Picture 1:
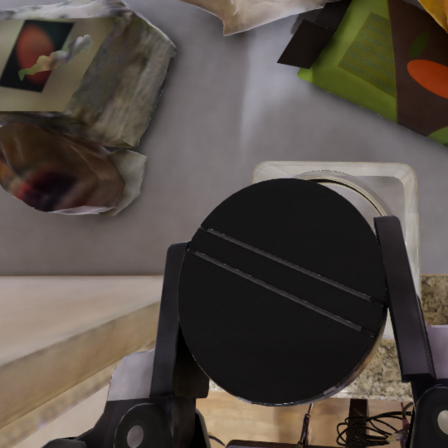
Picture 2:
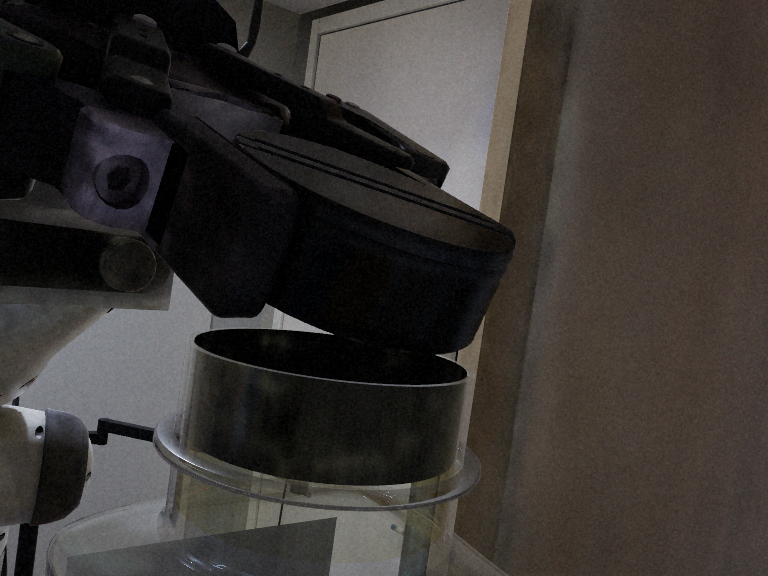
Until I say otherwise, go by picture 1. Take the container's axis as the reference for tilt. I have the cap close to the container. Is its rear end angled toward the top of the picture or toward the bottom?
Top

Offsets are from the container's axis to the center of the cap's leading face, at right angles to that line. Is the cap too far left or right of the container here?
left

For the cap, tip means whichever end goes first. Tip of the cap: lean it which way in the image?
Left

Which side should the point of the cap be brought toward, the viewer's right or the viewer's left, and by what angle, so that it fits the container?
The viewer's left, 2°

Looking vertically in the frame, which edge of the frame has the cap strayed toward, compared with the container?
The bottom edge

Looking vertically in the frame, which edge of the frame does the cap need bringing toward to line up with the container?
The top edge

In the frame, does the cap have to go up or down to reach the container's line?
It has to go up in the frame.
